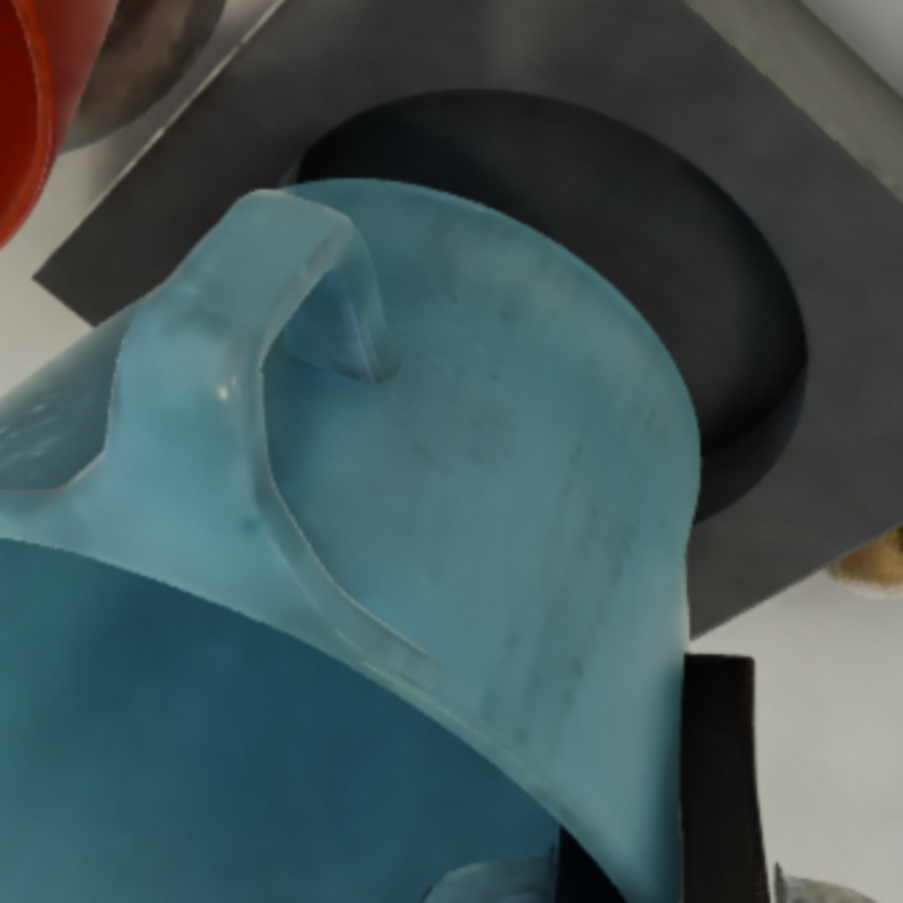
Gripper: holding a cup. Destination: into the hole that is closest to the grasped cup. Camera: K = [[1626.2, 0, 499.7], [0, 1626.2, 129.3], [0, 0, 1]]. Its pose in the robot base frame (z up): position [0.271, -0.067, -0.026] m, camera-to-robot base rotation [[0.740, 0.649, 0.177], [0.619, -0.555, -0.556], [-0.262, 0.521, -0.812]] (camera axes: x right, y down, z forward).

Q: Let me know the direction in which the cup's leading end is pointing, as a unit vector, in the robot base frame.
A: [-0.01, 0.14, -0.99]

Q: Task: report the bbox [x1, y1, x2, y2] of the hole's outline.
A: [256, 90, 807, 544]

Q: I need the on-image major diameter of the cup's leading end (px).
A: 531 px

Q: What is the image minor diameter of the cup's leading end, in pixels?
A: 332 px

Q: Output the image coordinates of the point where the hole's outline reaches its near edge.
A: (617, 118)

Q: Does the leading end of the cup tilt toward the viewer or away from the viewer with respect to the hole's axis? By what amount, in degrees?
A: toward, 8°

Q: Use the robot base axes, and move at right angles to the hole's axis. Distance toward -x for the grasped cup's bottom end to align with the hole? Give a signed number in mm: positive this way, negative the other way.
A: -5.2

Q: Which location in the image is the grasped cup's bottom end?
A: (441, 379)

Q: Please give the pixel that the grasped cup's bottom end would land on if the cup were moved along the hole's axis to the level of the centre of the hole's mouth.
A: (462, 333)

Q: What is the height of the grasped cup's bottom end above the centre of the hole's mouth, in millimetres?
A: 9.1 mm

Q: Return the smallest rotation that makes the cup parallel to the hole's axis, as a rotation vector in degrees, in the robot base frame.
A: [-8, -1, 0]

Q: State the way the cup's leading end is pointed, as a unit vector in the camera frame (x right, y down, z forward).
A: [0.33, -0.60, 0.73]

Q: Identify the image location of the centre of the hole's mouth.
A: (520, 336)

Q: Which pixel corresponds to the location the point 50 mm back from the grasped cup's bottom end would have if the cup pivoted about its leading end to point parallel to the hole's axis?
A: (296, 699)

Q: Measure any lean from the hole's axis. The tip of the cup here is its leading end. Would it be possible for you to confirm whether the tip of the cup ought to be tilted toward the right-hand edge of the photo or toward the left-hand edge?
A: It ought to be tilted toward the left-hand edge.

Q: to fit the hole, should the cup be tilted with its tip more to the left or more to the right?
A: left

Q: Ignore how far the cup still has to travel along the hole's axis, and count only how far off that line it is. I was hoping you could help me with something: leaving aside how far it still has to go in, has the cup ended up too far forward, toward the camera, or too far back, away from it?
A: back

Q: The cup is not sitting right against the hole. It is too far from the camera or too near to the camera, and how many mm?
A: Too far from the camera, by 3.7 mm.

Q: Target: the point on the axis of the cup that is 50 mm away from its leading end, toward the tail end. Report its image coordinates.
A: (267, 723)
